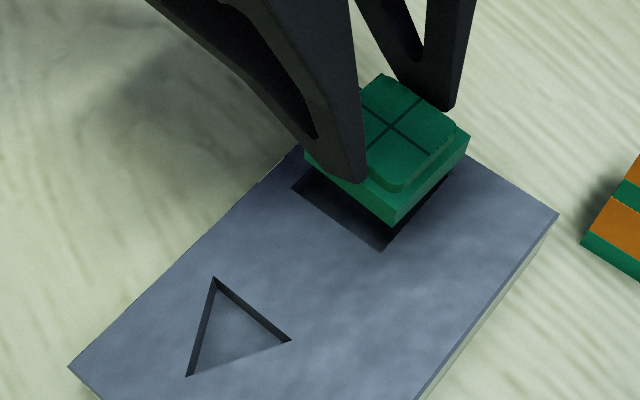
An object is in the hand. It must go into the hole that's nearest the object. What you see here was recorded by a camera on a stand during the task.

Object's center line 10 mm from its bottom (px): [388, 136]
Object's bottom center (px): [384, 156]

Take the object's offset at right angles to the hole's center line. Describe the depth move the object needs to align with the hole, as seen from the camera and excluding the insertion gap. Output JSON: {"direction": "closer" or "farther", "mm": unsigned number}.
{"direction": "closer", "mm": 2.9}

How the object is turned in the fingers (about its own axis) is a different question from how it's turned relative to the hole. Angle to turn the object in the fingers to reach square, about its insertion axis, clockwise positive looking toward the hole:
+4°
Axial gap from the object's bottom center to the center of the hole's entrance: 9.2 mm

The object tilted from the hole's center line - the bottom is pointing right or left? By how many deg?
2° left

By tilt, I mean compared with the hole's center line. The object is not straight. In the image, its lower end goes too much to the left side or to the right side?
left
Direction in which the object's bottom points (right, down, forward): [-0.03, 0.50, 0.86]

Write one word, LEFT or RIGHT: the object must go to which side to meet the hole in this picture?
LEFT
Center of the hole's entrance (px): [369, 181]

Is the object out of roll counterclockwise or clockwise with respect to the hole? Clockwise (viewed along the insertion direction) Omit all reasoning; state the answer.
Clockwise

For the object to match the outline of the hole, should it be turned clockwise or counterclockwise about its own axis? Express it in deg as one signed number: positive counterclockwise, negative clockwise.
+3
